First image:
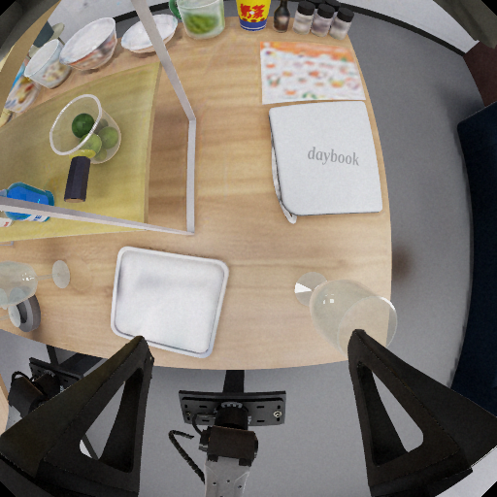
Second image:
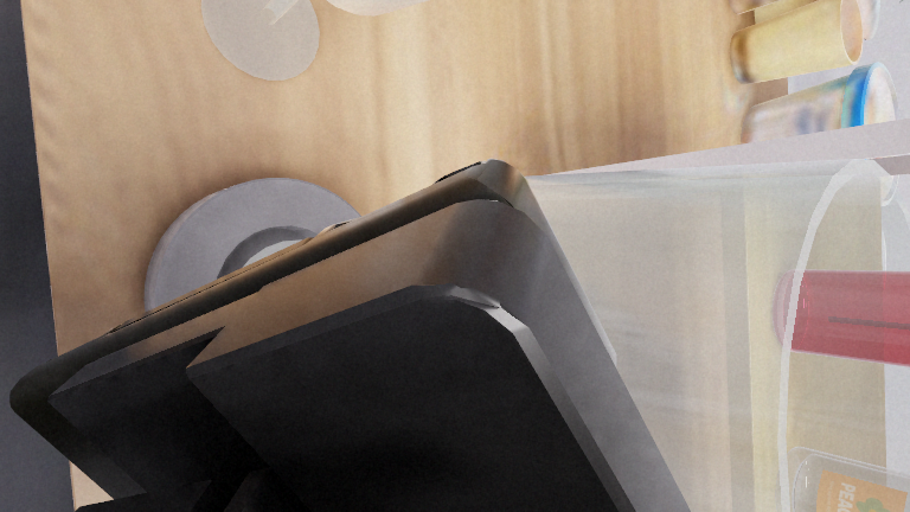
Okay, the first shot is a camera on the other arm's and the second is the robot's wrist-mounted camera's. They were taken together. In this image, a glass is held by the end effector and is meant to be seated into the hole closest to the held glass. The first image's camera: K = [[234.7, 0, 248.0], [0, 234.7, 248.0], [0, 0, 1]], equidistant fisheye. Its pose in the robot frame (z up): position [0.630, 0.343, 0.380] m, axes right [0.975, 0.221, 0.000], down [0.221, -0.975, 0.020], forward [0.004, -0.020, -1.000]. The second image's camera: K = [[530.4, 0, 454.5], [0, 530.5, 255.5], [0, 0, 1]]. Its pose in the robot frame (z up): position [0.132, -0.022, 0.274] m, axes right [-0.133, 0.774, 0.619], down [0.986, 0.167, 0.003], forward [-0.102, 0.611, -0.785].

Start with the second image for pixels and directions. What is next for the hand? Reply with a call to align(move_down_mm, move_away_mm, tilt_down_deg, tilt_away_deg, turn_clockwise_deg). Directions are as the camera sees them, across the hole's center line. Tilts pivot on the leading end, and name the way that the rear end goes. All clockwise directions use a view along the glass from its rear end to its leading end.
align(-5.4, 3.4, 1, 1, 0)
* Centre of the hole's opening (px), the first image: (20, 310)
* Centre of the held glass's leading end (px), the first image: (14, 314)
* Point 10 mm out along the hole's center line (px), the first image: (17, 311)
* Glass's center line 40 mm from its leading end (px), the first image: (1, 318)
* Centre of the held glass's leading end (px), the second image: (298, 309)
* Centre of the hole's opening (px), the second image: (288, 295)
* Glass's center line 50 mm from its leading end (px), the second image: (353, 317)
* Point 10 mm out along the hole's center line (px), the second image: (296, 296)
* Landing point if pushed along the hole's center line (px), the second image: (278, 305)
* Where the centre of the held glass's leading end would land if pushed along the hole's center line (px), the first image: (21, 312)
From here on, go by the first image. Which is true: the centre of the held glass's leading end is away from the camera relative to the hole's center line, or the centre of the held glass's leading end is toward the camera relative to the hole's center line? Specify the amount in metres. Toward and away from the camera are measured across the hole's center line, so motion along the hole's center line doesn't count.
Toward, 0.0027 m
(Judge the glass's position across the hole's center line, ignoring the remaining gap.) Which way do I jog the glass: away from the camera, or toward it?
away
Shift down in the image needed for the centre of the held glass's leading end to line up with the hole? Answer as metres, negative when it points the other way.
-0.0058
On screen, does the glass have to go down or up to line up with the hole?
Up
